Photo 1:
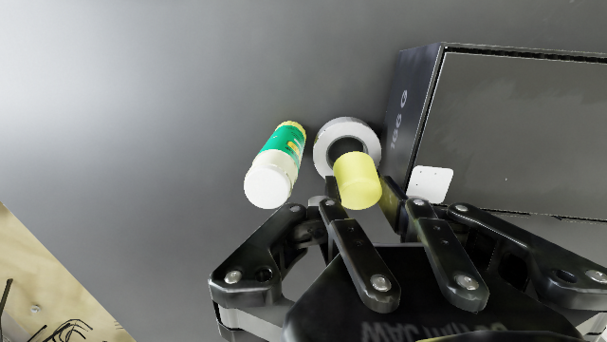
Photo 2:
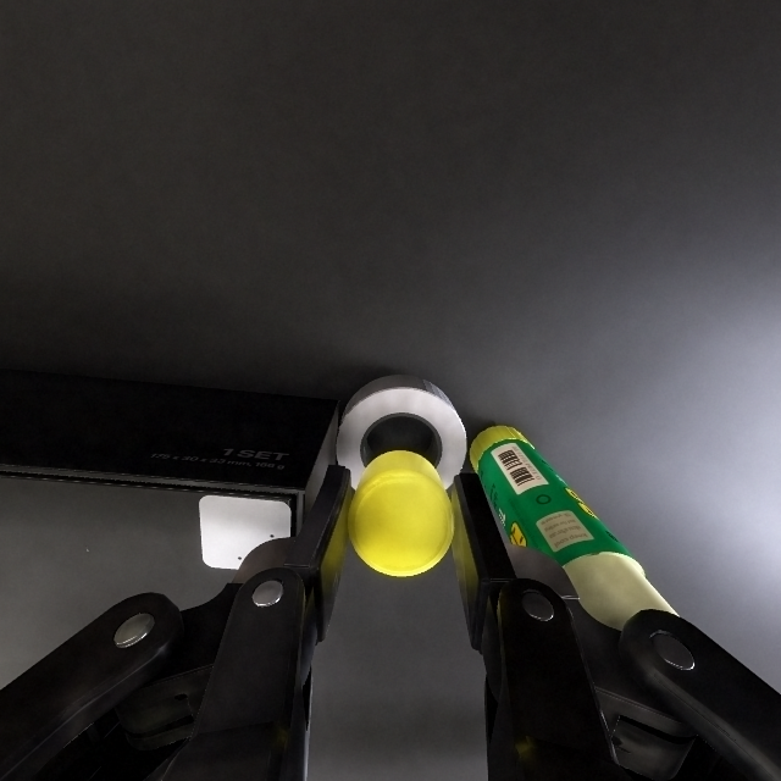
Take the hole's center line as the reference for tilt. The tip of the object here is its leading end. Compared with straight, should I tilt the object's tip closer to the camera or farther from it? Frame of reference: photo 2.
Closer to the camera.
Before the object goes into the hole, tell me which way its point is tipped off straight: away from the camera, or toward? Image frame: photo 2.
Away
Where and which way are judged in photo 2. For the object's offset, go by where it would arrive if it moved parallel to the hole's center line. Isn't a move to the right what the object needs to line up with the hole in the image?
Yes
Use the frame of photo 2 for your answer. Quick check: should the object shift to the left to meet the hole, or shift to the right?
It should shift to the right.
